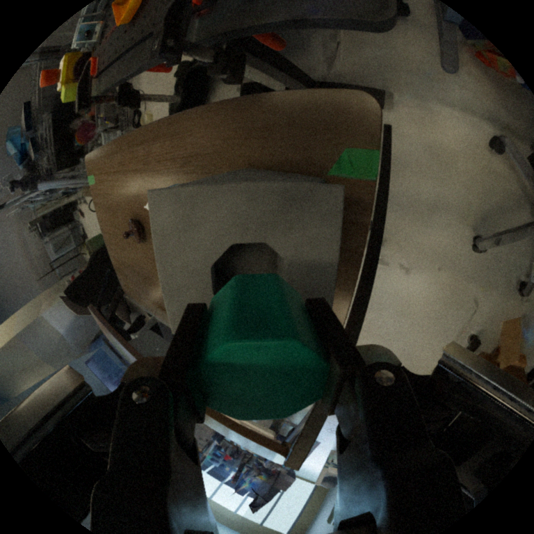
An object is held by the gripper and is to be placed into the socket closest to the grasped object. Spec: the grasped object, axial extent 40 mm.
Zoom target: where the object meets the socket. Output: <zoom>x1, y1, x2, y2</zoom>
<zoom>120, 200, 360, 440</zoom>
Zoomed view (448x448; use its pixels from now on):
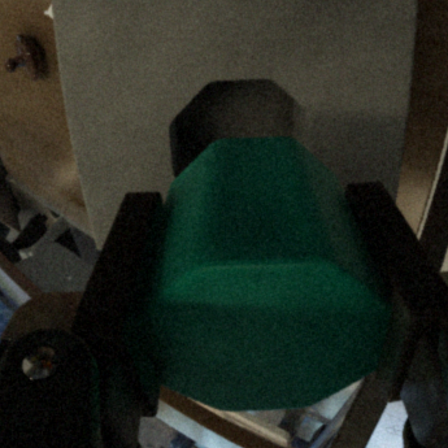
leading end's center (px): [255, 212]
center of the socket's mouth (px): [241, 147]
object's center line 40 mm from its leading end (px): [265, 354]
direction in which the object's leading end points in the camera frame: [-0.08, -0.35, 0.93]
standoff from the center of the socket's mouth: 28.7 mm
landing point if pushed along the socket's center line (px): [242, 157]
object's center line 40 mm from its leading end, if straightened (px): [289, 355]

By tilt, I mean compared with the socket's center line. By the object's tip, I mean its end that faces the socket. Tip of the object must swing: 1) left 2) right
1

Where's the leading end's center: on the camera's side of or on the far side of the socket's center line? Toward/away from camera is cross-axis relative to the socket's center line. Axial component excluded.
far side

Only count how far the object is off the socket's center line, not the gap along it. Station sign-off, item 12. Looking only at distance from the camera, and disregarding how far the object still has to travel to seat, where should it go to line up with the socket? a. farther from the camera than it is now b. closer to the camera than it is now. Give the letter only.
b
